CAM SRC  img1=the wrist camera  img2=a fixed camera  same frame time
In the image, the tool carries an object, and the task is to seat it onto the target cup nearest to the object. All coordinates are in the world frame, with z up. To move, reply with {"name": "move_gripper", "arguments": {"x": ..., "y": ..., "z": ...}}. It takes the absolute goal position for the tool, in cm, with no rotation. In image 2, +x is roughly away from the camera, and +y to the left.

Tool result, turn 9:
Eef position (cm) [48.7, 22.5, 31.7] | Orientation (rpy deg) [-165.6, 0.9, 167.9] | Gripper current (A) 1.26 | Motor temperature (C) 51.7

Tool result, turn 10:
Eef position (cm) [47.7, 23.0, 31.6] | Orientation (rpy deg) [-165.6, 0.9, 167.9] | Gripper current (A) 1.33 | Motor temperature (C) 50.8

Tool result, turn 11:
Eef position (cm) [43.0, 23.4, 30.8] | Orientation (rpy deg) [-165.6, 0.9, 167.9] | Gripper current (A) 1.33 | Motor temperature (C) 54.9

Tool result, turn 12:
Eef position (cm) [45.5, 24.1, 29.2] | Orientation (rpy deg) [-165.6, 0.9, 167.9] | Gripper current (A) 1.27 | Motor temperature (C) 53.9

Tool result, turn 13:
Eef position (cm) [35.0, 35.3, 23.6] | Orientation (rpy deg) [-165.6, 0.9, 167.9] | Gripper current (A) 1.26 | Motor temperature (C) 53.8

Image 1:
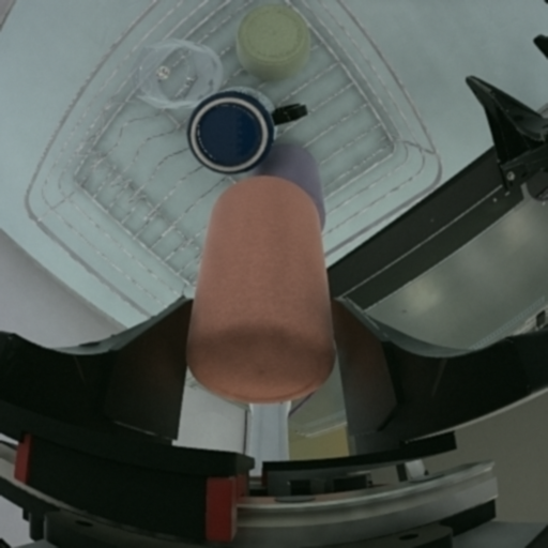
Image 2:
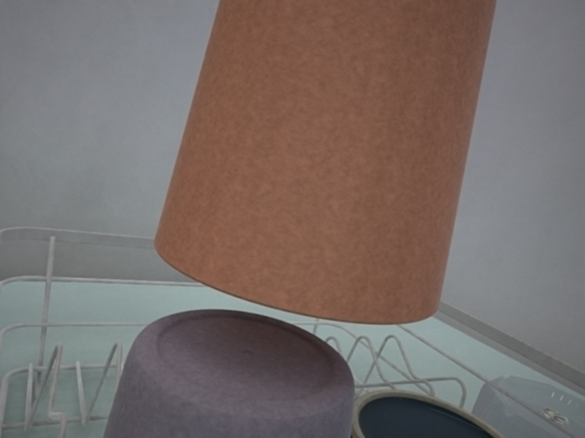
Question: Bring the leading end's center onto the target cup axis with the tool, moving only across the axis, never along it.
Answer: {"name": "move_gripper", "arguments": {"x": 32.9, "y": 36.3, "z": 23.6}}
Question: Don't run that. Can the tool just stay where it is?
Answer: {"name": "move_gripper", "arguments": {"x": 35.0, "y": 35.3, "z": 23.6}}
